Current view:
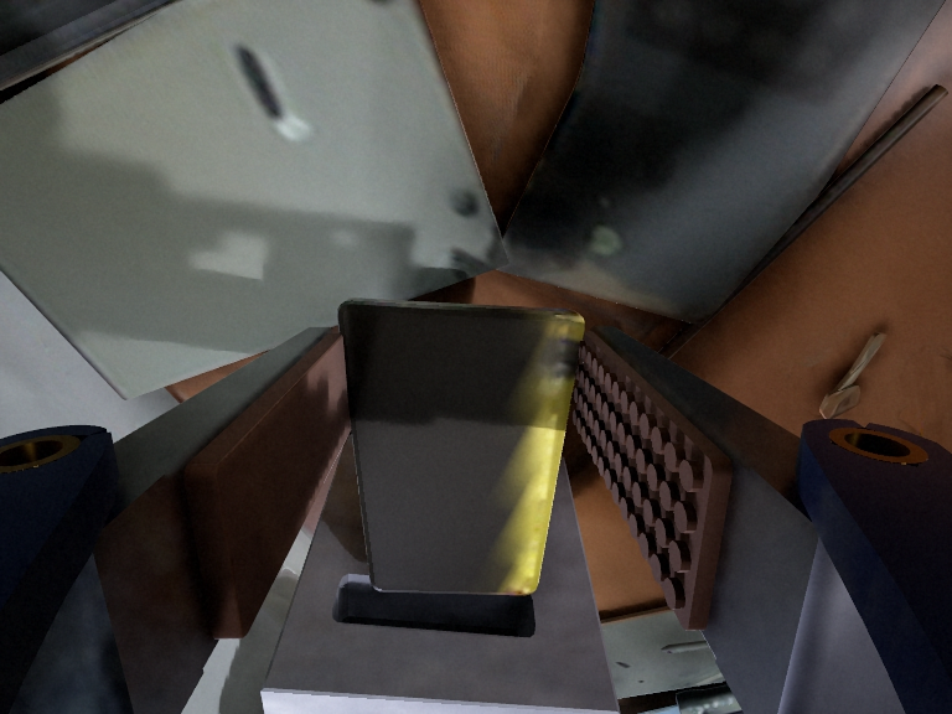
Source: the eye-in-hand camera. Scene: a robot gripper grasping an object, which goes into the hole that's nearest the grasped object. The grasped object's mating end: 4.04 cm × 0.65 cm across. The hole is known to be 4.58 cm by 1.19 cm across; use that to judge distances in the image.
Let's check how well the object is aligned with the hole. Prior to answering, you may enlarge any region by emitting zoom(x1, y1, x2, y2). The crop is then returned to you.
zoom(160, 254, 620, 714)
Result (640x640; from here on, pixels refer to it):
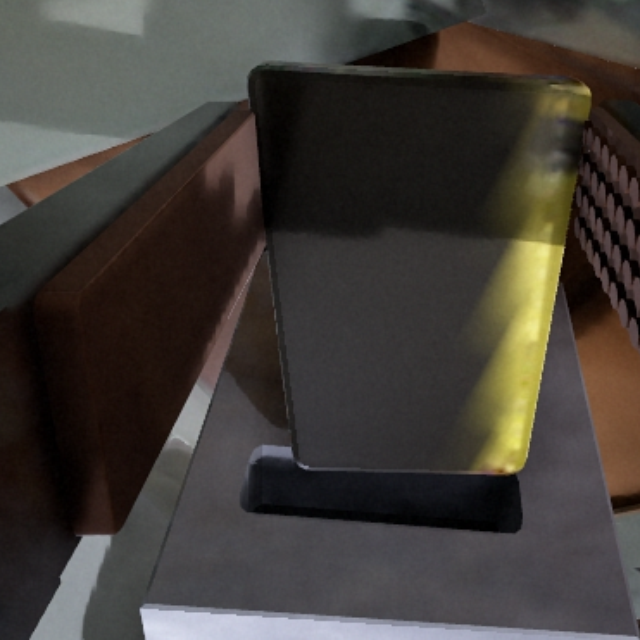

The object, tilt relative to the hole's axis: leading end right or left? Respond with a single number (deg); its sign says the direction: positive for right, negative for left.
+7

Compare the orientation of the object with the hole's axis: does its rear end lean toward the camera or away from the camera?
away

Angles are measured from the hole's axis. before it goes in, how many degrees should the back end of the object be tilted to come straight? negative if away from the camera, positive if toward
+14°

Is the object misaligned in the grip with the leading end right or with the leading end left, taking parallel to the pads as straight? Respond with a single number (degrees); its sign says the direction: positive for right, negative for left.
-2

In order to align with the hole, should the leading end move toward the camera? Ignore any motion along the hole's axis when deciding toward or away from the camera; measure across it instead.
yes

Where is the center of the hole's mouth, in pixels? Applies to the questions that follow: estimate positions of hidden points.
x=384, y=487

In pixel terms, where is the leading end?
x=410, y=463

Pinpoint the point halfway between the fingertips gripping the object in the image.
x=420, y=172

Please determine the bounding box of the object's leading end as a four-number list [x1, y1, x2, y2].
[295, 447, 523, 479]

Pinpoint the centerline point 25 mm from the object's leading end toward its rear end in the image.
x=414, y=331

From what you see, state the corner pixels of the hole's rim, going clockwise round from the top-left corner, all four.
x=252, y=443, x=517, y=466, x=524, y=534, x=234, y=512

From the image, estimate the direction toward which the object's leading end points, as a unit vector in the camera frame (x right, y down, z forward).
[-0.04, 0.96, 0.29]

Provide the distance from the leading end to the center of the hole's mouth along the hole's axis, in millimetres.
3 mm

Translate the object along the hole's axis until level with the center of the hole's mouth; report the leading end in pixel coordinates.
x=408, y=475
